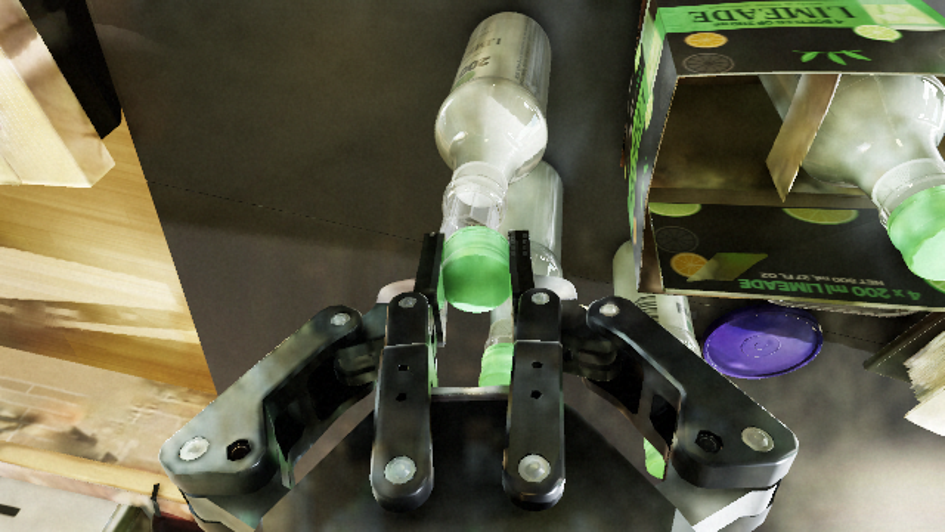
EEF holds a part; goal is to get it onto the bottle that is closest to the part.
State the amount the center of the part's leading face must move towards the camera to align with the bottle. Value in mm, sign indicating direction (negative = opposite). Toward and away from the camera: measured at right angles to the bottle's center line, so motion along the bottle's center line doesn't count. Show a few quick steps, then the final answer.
Leading end at (476,254), bottle at (467,236)
Gap along the axis ≈ 3.6 mm
Pushed straight on, it lands at (478,248)
Its miss has a component of 9.7 px farther from the camera
Scale that way ≈ 2.05 px/mm
Offset = 9.7 / 2.05 = 4.7 mm
Answer: +4.7
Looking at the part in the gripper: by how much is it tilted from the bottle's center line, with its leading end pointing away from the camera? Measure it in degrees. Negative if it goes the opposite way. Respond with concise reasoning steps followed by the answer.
If it were straight, the part would be seen about 44° from end-on
It's seen about 36° from end-on
Its rear end leans 44 - 36 = 8° closer to the camera, so its leading end points farther from the camera
Answer: +8
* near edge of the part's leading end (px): (482,225)
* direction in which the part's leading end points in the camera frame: [0.01, -0.60, 0.80]
